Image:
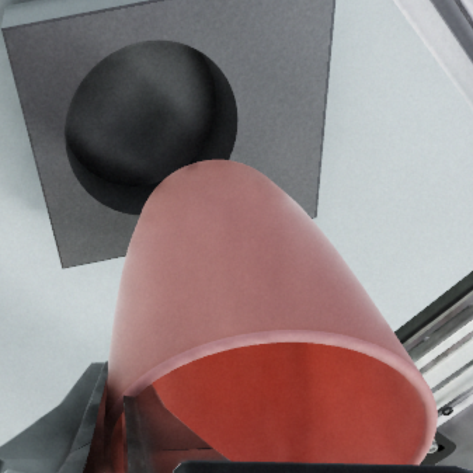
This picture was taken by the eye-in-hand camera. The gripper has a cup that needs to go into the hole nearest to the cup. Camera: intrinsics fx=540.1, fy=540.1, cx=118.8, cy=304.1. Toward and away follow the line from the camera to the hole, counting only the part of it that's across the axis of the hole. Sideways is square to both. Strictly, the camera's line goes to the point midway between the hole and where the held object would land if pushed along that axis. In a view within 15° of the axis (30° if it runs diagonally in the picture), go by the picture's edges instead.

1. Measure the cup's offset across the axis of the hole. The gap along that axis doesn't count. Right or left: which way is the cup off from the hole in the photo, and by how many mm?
Right, 3 mm
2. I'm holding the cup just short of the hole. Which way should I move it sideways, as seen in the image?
Left.
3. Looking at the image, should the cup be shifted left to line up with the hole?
Yes
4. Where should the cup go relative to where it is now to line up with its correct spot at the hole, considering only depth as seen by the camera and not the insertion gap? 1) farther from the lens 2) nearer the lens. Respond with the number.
2
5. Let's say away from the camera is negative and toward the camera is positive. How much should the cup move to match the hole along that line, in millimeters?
+29 mm
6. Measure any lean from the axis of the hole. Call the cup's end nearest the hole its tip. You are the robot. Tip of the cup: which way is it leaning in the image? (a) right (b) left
a
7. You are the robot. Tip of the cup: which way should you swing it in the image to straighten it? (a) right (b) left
b
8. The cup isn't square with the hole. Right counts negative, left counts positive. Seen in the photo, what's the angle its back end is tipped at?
9°
